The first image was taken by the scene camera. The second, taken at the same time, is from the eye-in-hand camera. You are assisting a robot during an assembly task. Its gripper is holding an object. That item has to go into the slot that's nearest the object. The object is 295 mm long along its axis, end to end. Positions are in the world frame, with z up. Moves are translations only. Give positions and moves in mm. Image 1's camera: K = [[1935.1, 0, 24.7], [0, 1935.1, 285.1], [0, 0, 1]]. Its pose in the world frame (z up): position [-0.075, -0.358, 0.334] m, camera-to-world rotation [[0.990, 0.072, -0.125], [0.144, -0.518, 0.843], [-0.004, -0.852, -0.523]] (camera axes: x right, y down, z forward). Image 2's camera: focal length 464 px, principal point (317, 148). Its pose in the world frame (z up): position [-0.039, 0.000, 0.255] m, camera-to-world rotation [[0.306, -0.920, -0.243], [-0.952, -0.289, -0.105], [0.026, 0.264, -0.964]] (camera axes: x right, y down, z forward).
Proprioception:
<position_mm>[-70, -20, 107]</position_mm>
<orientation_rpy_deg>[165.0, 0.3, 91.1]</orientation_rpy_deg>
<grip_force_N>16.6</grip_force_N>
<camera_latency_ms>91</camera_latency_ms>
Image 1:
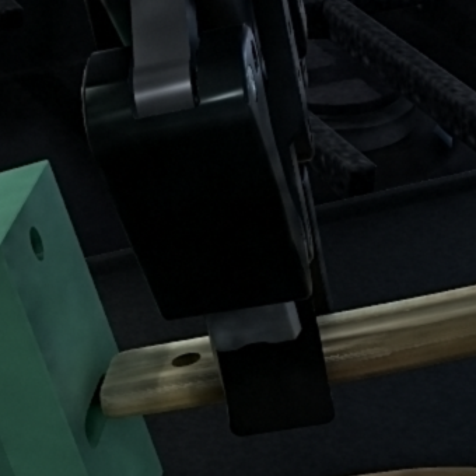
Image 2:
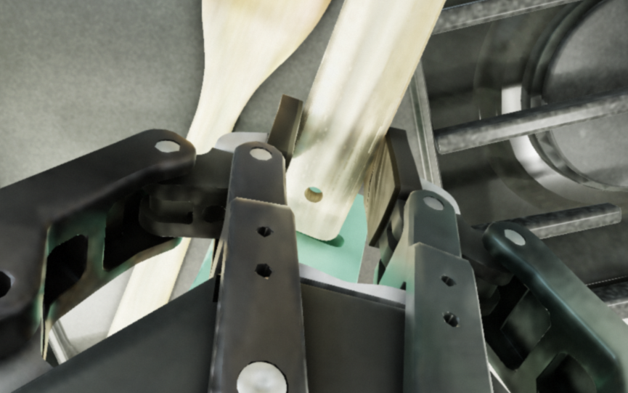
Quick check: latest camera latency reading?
91 ms
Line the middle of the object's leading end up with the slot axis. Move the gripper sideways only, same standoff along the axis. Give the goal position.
[-69, -24, 104]
